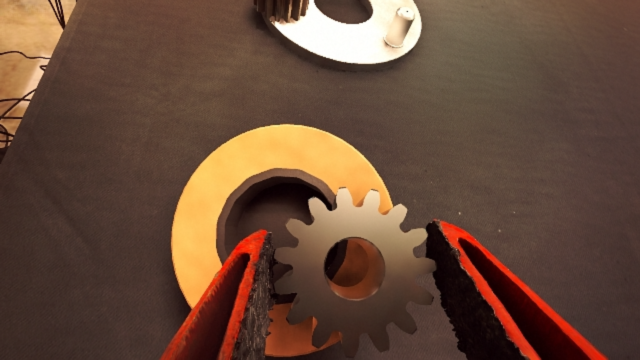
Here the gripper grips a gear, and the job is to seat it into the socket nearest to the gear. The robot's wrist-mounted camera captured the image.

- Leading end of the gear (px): [345, 262]
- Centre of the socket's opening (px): [281, 233]
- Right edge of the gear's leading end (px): [410, 262]
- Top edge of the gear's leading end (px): [345, 198]
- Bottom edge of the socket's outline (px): [279, 295]
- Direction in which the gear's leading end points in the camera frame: [-0.01, 0.20, 0.98]
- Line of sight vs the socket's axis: 11°
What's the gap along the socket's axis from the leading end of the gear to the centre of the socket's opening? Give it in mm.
Hard to tell when looking along the axis: probably 0 to 11 mm. A look from the side would help.
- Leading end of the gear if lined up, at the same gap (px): [275, 233]
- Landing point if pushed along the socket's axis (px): [346, 261]
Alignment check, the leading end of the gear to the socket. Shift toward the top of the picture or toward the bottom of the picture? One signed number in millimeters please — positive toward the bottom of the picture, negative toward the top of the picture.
-9.7
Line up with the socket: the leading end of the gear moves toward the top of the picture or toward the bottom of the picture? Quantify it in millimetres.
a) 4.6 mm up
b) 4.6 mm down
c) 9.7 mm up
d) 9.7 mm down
c
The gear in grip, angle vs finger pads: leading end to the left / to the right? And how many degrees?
1° left
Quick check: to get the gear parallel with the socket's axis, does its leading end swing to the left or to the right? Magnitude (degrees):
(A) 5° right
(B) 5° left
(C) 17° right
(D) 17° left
A
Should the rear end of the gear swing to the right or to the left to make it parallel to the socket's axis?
Left
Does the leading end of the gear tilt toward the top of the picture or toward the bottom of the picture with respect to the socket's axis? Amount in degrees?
1° down
